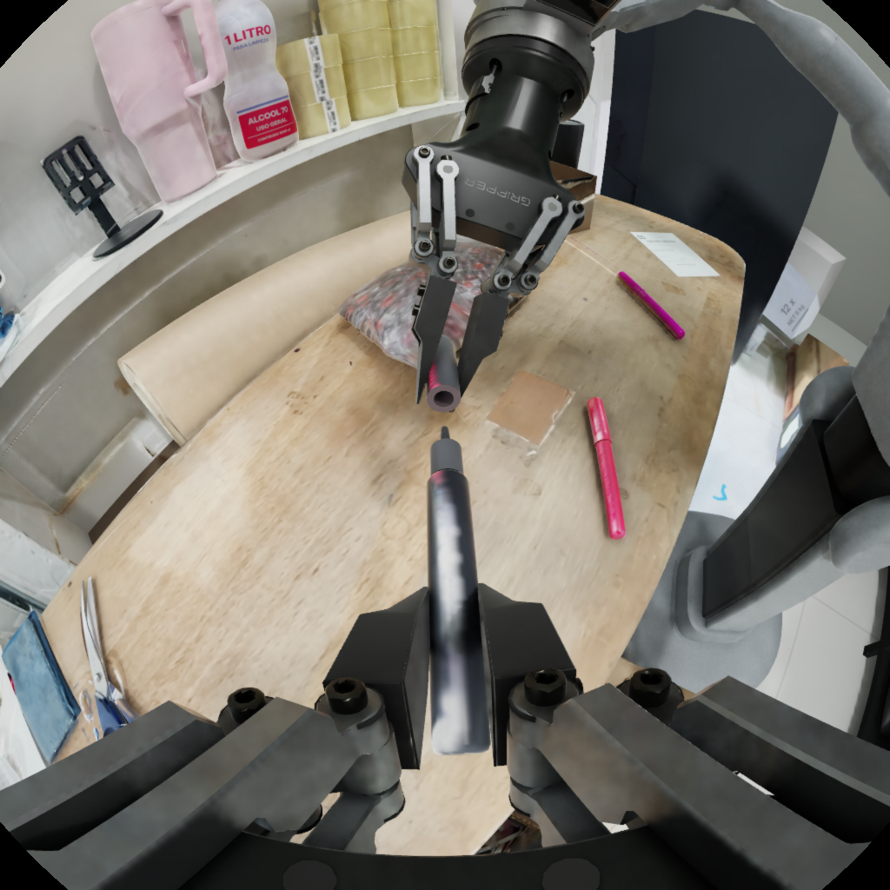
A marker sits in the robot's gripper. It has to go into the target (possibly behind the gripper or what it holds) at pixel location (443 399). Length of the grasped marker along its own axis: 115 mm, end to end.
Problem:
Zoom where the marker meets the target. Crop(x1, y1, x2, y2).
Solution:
crop(390, 360, 530, 500)
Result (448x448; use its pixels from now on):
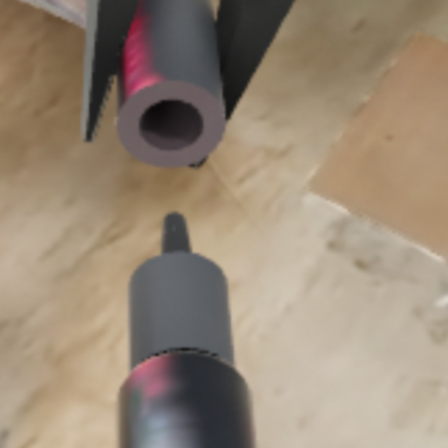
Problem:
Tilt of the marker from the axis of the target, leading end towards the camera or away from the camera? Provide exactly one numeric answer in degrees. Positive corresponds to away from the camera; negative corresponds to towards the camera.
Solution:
1
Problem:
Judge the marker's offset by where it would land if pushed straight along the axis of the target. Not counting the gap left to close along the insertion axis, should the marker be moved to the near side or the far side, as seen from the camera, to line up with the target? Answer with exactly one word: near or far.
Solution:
far
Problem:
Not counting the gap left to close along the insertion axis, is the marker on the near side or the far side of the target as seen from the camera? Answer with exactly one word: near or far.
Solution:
near
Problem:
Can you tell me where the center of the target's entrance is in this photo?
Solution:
(171, 125)
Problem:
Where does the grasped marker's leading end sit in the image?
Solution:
(174, 219)
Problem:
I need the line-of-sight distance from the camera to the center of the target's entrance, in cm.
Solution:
18.0 cm
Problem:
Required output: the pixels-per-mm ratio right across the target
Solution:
7.1
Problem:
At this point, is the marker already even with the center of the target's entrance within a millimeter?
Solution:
no
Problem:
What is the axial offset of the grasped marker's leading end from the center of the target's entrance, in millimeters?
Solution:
25
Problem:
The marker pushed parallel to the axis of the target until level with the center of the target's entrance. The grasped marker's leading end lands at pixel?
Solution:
(167, 99)
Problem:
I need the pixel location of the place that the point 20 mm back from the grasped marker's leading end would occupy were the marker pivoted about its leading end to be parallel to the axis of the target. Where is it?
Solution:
(180, 337)
